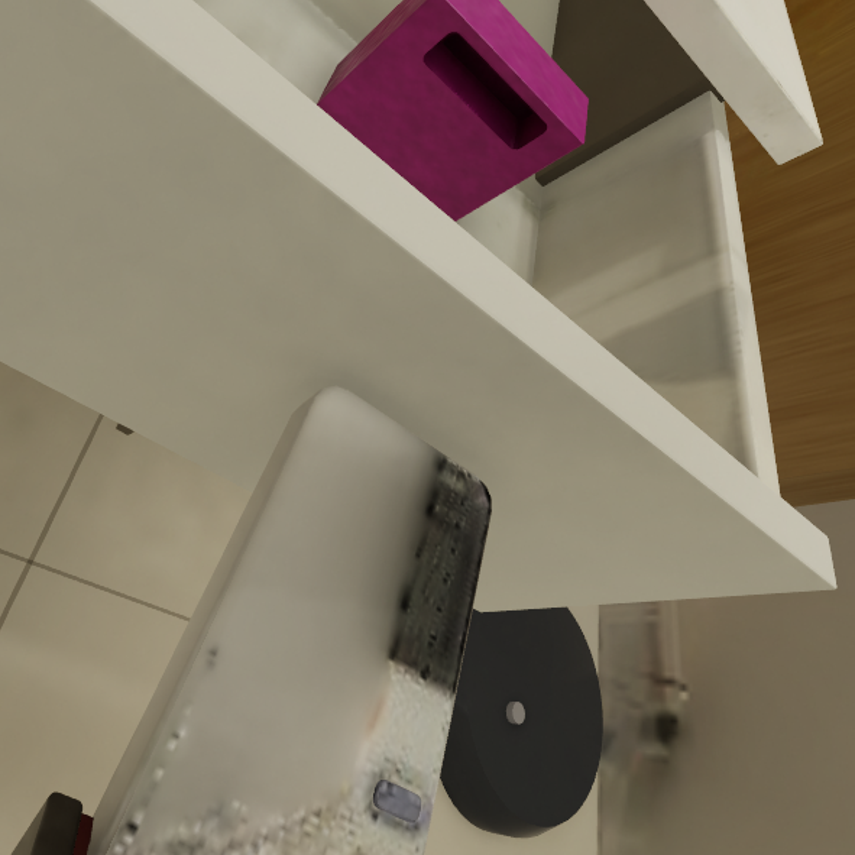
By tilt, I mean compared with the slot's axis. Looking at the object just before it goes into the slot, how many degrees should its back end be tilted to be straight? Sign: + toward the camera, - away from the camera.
-5°
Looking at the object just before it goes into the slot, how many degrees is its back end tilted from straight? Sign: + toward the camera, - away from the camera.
+5°
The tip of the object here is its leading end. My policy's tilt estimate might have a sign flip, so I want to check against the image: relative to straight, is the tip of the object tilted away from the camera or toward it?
The tip is tilted away from the camera.
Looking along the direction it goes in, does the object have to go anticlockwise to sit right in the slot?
No
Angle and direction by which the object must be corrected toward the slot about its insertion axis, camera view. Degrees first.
9° clockwise
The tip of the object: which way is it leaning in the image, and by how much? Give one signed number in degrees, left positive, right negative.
-4°
